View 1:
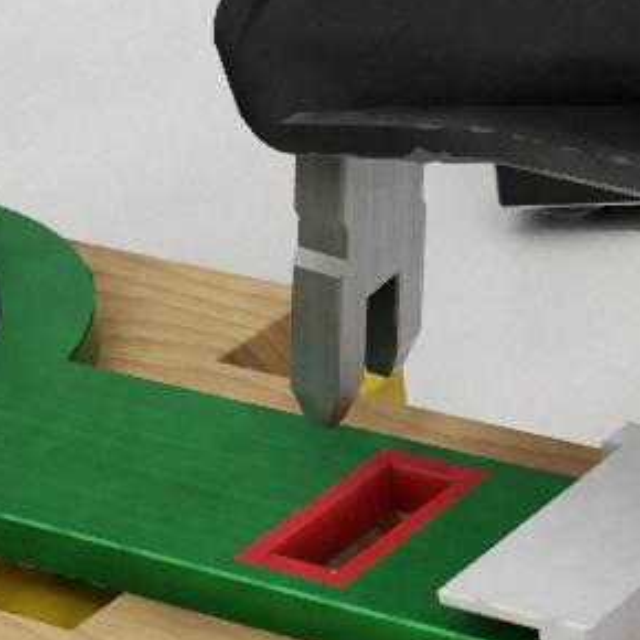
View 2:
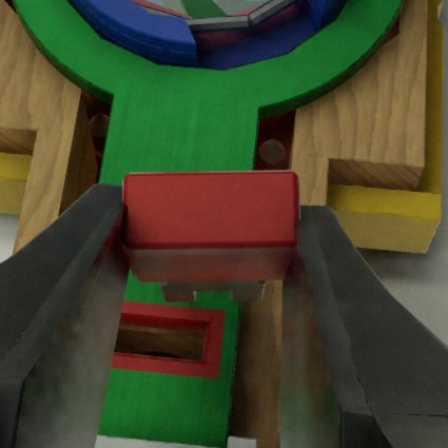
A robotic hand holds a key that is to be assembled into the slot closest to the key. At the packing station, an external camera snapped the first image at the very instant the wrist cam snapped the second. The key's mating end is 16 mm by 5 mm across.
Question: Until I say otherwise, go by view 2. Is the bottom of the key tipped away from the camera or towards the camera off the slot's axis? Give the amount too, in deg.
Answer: away, 9 deg
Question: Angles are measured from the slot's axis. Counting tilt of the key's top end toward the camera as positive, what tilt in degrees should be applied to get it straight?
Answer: -9°
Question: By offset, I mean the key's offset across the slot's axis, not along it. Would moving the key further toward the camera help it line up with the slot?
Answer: Yes
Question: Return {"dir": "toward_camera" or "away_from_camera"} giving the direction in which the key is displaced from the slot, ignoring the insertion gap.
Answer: {"dir": "away_from_camera"}
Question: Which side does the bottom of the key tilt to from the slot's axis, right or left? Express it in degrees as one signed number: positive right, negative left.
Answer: +1
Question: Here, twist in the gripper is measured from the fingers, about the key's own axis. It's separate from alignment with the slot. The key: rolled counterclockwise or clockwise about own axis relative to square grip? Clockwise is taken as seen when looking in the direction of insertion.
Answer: counterclockwise
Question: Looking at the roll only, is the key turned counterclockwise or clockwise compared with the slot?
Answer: counterclockwise
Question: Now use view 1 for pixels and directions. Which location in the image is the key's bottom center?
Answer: (355, 396)
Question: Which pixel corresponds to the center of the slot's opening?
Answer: (365, 515)
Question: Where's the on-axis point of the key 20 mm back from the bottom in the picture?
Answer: (361, 202)
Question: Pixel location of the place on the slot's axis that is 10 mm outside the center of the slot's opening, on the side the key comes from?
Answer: (353, 414)
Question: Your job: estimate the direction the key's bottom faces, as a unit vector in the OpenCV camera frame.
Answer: [-0.05, 0.88, 0.48]
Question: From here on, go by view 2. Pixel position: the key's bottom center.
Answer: (213, 291)
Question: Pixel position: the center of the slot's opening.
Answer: (154, 337)
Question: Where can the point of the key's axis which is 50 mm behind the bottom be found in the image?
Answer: (211, 212)
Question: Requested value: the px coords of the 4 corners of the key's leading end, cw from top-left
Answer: (170, 281), (256, 280), (256, 300), (170, 301)
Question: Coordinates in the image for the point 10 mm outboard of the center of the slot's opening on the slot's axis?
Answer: (151, 318)
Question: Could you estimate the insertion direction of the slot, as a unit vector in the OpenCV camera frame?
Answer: [0.00, 0.46, 0.89]
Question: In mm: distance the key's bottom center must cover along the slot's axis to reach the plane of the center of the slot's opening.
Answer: 6.1 mm
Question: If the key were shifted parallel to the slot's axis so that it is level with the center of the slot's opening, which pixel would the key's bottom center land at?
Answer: (213, 303)
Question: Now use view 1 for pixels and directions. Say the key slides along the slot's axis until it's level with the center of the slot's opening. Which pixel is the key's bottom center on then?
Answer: (362, 455)
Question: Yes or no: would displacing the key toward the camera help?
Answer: Yes
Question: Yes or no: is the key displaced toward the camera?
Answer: No
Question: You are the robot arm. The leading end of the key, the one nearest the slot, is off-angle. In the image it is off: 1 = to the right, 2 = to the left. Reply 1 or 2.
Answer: 2
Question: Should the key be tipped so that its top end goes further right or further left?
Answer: left
